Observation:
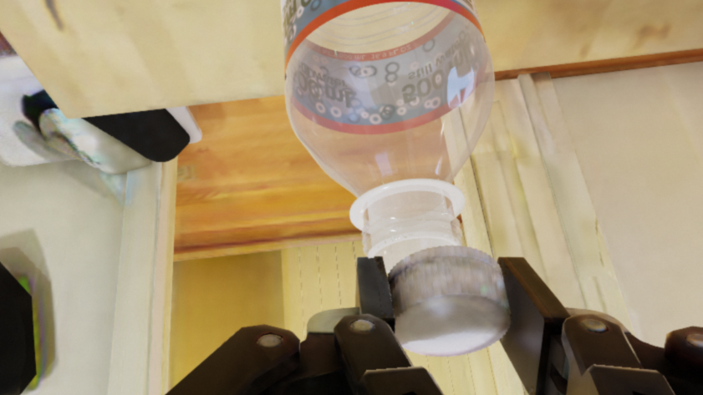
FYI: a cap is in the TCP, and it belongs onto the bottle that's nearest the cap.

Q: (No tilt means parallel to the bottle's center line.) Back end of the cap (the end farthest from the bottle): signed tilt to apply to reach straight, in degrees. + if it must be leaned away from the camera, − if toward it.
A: 15°
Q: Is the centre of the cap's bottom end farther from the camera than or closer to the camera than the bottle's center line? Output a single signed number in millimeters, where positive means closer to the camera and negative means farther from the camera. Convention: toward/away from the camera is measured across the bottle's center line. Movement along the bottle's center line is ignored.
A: -2.2
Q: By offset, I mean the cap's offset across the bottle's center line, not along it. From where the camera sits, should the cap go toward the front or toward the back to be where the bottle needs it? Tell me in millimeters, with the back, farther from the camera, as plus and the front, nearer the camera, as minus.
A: -2.2 mm
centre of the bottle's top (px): [414, 256]
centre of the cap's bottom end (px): [442, 280]
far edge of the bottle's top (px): [418, 273]
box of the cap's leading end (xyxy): [385, 244, 501, 311]
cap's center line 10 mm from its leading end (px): [448, 312]
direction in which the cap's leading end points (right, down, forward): [-0.01, -0.73, 0.69]
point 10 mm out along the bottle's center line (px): [420, 291]
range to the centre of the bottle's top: 16.9 cm
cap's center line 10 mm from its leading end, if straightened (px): [449, 316]
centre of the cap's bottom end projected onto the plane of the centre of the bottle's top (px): [438, 255]
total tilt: 15°
